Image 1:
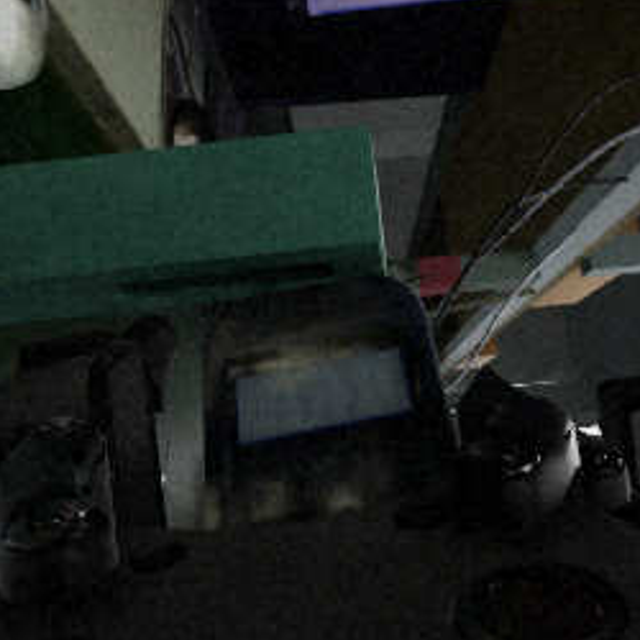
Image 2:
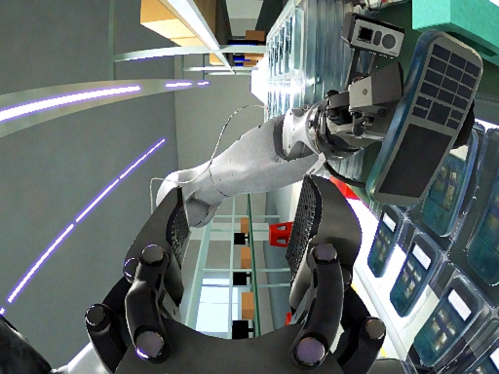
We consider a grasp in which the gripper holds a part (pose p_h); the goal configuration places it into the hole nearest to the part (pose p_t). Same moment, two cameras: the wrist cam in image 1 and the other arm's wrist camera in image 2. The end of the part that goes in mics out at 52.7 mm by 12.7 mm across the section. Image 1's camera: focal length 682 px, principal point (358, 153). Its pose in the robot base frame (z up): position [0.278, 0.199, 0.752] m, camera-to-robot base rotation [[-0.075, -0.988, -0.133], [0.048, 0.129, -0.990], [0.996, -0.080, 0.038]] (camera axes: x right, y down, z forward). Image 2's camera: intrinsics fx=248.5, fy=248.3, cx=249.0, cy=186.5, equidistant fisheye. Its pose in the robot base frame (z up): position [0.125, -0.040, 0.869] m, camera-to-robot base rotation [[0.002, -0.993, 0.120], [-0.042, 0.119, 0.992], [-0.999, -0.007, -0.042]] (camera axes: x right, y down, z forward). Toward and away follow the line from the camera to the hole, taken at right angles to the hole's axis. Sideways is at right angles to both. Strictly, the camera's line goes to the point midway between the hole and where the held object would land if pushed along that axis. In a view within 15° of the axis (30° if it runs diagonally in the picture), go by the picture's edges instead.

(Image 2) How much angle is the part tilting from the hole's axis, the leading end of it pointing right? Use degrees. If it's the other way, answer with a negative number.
14
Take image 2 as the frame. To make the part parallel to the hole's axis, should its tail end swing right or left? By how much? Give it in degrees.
right, 14°
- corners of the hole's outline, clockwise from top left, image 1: (94, 286), (329, 260), (337, 277), (120, 300)
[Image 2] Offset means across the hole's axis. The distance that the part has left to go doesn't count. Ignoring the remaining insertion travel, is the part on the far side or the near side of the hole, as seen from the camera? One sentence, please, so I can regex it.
It is on the near side.
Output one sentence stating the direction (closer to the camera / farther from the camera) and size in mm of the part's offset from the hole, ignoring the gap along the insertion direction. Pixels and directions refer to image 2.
The part is 18.6 mm closer to the camera.
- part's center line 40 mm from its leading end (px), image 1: (330, 460)
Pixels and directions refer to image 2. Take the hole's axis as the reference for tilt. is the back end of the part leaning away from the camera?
yes
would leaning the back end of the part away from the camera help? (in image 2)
no
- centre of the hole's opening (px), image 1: (220, 281)
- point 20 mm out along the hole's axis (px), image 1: (220, 366)
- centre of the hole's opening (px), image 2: (473, 45)
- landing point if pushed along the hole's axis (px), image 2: (457, 34)
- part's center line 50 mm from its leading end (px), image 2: (433, 111)
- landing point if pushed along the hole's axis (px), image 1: (309, 277)
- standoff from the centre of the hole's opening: 3.5 mm
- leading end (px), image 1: (310, 291)
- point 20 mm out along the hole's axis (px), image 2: (472, 73)
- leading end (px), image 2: (457, 39)
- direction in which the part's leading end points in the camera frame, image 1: [-0.15, -0.76, 0.63]
